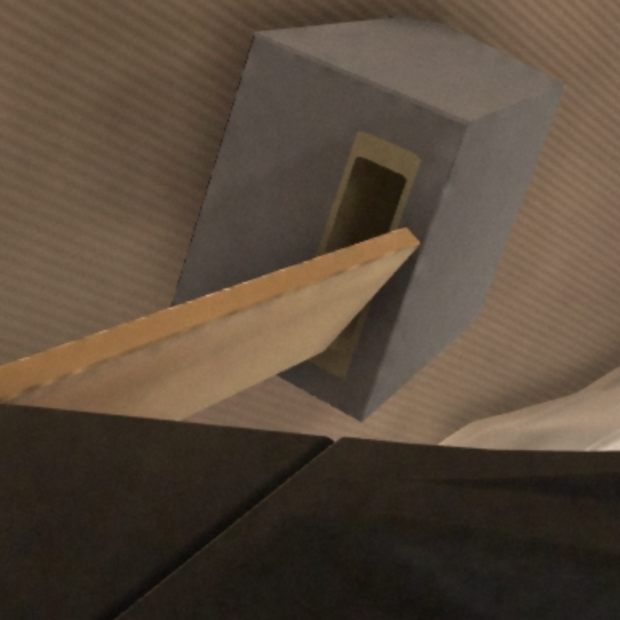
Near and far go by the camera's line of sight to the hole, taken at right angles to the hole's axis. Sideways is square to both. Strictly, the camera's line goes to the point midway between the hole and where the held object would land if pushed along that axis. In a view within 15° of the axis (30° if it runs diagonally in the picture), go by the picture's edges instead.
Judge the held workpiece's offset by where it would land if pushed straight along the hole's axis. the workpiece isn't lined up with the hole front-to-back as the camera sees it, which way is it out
forward, toward the camera
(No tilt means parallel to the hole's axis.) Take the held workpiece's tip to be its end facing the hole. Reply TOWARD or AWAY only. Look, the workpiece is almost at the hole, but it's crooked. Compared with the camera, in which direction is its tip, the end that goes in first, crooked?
TOWARD
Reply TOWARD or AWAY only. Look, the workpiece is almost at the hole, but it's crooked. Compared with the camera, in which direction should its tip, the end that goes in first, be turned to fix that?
AWAY
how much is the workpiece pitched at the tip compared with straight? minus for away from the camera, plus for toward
+3.9°
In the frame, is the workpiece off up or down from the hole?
down
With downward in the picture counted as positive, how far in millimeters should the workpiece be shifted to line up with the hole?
-4.1 mm
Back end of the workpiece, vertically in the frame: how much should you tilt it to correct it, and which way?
4.9°, down
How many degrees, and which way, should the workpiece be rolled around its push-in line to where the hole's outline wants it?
21.3° counterclockwise.
